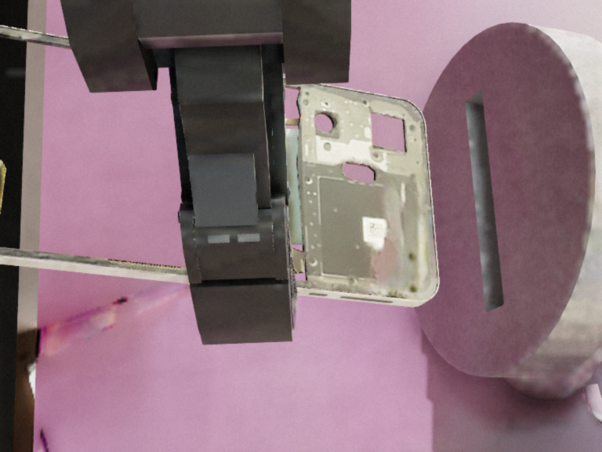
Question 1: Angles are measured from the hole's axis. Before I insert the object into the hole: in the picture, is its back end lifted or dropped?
Lifted

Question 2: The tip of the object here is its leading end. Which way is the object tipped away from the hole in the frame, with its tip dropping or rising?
dropping

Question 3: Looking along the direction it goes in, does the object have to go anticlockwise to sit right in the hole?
No

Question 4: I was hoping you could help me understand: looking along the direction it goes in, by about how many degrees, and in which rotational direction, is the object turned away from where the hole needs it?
4° counterclockwise

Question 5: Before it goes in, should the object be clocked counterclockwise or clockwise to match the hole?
clockwise

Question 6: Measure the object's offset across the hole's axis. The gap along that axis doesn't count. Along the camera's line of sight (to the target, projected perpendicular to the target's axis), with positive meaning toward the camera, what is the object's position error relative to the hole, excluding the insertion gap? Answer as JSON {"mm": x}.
{"mm": 8.6}

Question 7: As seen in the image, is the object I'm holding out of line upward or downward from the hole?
downward
